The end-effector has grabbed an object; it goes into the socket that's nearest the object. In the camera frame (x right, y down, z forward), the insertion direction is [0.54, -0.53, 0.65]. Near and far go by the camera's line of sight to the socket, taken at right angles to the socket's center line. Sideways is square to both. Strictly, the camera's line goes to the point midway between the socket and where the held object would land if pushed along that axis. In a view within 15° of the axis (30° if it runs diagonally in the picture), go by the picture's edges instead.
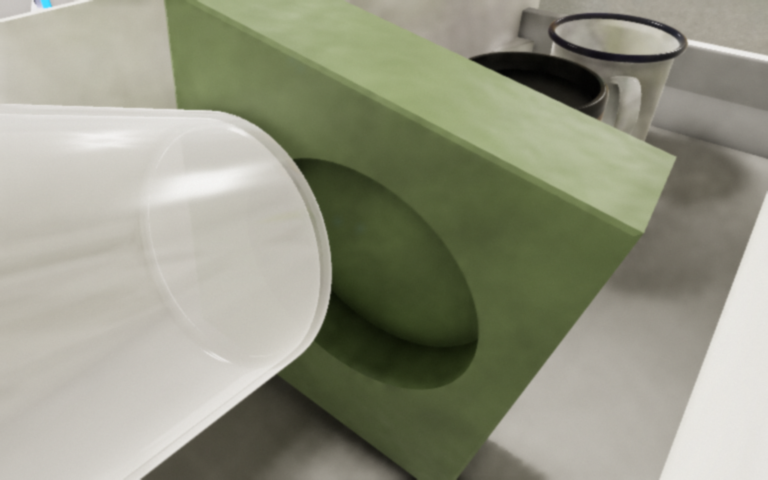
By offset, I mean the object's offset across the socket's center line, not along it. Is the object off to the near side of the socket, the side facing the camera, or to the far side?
far

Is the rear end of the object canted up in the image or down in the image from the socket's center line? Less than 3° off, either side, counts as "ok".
Up

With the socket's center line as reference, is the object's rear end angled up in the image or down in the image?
Up

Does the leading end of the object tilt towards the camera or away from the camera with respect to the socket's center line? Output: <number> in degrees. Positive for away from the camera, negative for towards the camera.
16

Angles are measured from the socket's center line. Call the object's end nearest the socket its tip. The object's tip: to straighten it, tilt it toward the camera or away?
Toward, by 16°.
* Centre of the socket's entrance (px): (350, 285)
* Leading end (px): (227, 245)
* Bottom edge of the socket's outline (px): (439, 387)
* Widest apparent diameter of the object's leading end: 266 px
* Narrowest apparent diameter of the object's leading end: 179 px
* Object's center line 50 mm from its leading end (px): (58, 301)
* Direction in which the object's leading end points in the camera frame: [0.51, -0.24, 0.83]
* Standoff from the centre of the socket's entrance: 15 mm
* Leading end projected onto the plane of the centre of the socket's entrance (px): (261, 220)
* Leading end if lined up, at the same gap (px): (319, 316)
